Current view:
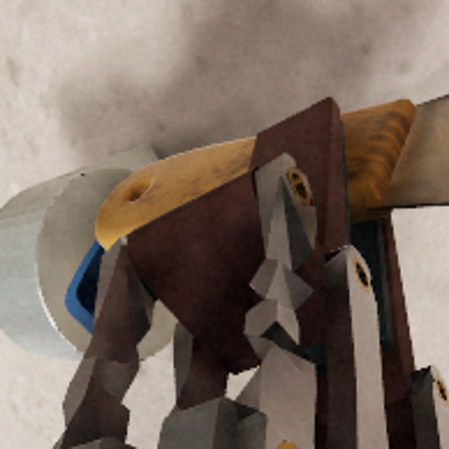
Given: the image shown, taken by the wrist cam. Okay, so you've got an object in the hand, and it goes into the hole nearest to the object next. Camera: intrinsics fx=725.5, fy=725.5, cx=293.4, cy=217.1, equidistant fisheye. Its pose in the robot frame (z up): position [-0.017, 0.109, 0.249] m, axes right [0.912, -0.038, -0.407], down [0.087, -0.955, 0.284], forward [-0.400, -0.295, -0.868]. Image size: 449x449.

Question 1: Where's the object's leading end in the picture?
[120, 218]
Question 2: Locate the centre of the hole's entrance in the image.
[122, 265]
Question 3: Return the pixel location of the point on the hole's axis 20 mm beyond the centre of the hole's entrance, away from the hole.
[161, 261]
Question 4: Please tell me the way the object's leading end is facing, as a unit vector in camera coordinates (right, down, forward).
[-0.78, 0.15, 0.61]
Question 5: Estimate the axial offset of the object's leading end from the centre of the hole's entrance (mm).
6.9
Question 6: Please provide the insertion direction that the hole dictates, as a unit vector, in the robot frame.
[-0.94, -0.26, -0.23]
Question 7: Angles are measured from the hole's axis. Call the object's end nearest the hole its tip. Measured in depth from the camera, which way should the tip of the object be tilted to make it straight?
Away from the camera
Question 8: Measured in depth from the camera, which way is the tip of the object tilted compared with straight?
Toward the camera
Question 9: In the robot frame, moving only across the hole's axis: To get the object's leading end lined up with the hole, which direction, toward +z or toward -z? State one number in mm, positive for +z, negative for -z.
-0.1
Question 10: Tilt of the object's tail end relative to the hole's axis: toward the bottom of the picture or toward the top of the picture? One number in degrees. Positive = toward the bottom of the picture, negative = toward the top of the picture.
-3
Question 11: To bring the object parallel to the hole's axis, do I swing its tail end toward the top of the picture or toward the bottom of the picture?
down
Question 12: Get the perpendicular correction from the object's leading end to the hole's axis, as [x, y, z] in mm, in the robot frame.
[4.0, -14.5, -0.1]
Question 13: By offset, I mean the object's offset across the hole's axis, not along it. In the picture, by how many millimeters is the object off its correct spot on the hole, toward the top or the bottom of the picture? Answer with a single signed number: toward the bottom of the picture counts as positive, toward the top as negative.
-14.6 mm
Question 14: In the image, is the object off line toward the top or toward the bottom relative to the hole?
Toward the top
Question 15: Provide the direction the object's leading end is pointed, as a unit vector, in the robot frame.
[-0.94, -0.29, -0.17]
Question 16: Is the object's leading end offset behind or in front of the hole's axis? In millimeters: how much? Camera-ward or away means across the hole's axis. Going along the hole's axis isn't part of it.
3.7 mm in front
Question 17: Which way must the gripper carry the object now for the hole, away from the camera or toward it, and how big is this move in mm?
Away from the camera, 3.7 mm.
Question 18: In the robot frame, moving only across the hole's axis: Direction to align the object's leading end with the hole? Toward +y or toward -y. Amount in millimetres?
14.5 mm -y
